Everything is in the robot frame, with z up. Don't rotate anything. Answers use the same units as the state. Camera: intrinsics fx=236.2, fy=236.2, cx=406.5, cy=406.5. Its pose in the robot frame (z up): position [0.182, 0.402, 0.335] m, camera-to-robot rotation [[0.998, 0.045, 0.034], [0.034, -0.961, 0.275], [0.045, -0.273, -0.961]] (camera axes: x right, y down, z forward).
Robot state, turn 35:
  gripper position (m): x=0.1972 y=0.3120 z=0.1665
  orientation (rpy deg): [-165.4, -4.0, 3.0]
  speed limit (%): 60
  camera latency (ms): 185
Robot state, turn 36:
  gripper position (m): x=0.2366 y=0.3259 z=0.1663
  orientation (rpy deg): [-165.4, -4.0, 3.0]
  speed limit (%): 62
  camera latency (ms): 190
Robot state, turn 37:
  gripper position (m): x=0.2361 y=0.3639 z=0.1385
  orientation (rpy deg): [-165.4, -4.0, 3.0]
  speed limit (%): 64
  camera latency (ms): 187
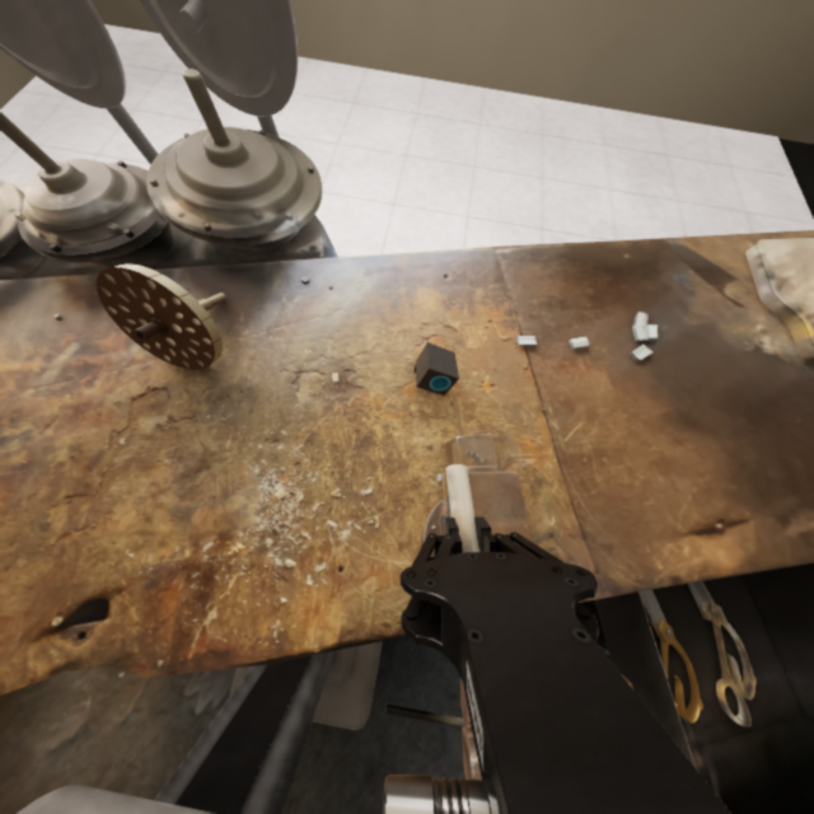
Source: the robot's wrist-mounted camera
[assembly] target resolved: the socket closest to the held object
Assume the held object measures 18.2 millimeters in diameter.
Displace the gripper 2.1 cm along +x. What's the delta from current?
x=0.0210 y=0.0000 z=0.0000
